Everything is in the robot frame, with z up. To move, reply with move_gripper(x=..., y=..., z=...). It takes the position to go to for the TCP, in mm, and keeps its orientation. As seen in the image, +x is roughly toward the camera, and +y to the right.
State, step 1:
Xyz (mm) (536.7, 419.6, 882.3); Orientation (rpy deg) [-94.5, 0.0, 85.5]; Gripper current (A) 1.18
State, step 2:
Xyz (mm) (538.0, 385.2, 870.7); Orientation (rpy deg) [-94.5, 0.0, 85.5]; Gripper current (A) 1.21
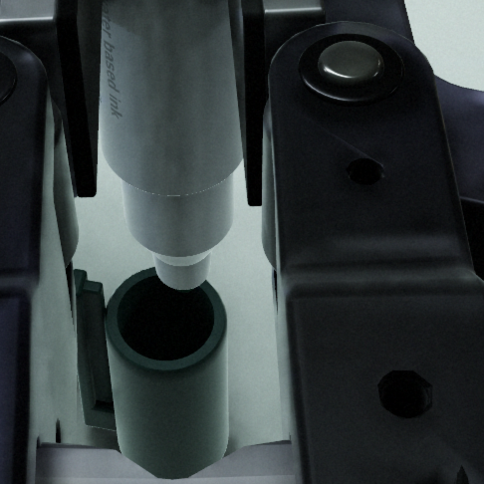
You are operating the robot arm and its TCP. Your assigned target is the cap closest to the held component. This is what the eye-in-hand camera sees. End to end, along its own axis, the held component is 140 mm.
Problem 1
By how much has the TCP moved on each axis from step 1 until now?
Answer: (1.3, -34.4, -11.6)

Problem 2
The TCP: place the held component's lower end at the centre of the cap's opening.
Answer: move_gripper(x=531.1, y=382.6, z=853.2)

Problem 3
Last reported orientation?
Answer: [-94.5, 0.0, 85.5]
